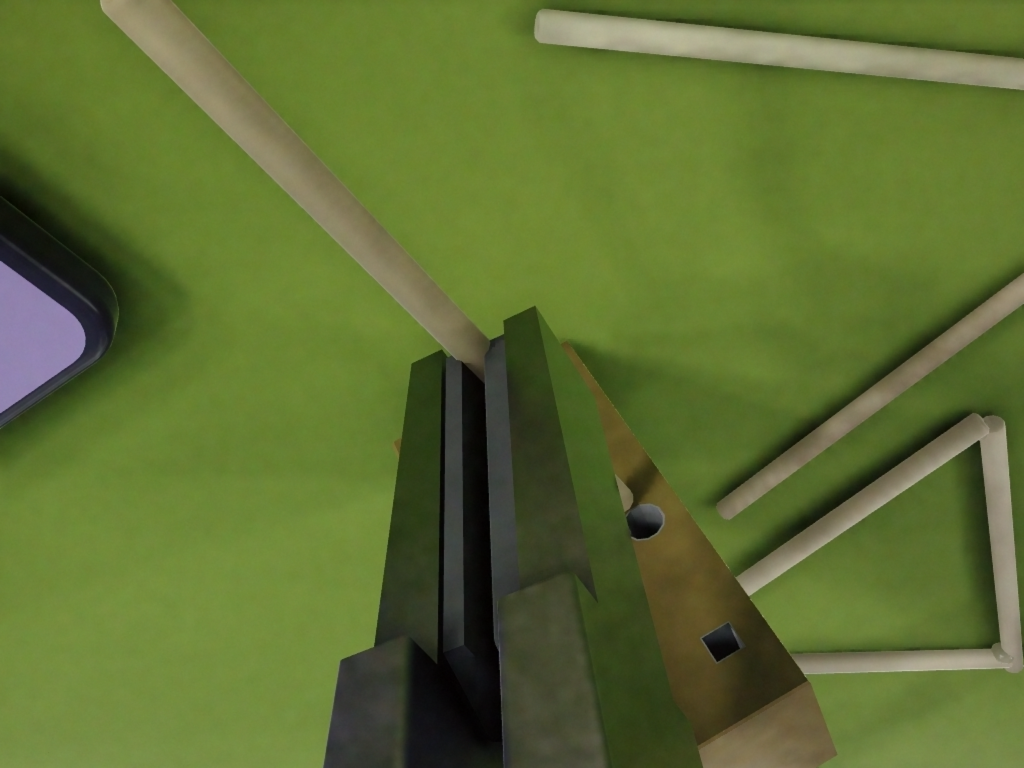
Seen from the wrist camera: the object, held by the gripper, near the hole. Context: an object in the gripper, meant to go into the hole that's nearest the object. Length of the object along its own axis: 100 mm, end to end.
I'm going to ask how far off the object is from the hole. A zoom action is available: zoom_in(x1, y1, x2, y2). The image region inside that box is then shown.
zoom_in(570, 450, 700, 580)
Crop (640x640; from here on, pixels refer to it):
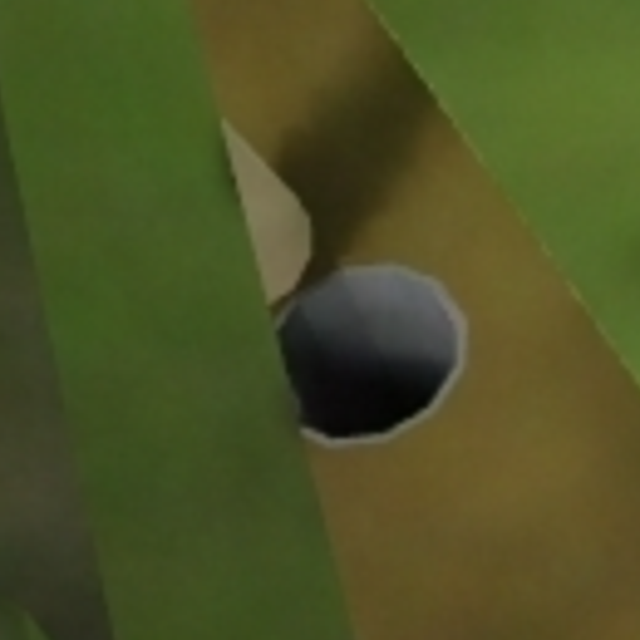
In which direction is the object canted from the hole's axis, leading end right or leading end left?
Right
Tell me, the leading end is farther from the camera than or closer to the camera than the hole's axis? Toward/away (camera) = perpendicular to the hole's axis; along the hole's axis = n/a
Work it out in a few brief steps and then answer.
Leading end at (251, 254), hole at (362, 353)
Gap along the axis ≈ 0.7 mm
Pushed straight in, it lands at (258, 267)
Its miss has a component of 123.9 px farther from the camera
Scale that way ≈ 27.53 px/mm
Offset = 123.9 / 27.53 = 4.5 mm
=> Farther
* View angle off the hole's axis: 37°
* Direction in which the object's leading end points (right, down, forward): [0.44, 0.46, 0.77]
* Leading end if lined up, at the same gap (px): (355, 340)
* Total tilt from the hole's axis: 12°
